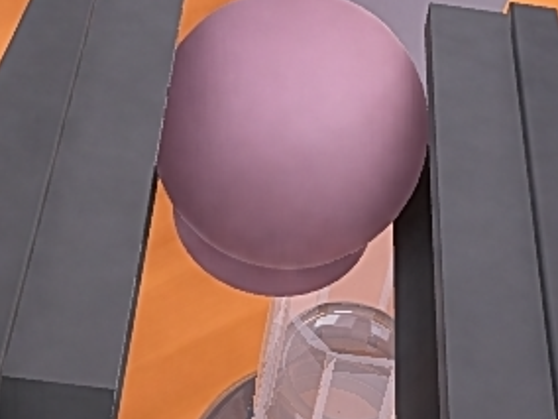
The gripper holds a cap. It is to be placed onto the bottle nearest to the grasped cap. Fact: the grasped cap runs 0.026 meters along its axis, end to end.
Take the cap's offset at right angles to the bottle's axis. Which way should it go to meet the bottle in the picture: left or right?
Right

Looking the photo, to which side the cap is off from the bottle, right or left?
Left

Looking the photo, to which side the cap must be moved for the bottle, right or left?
Right

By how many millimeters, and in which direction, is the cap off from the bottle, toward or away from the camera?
2.9 mm away from the camera

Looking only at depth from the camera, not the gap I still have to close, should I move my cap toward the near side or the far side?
Toward the near side.
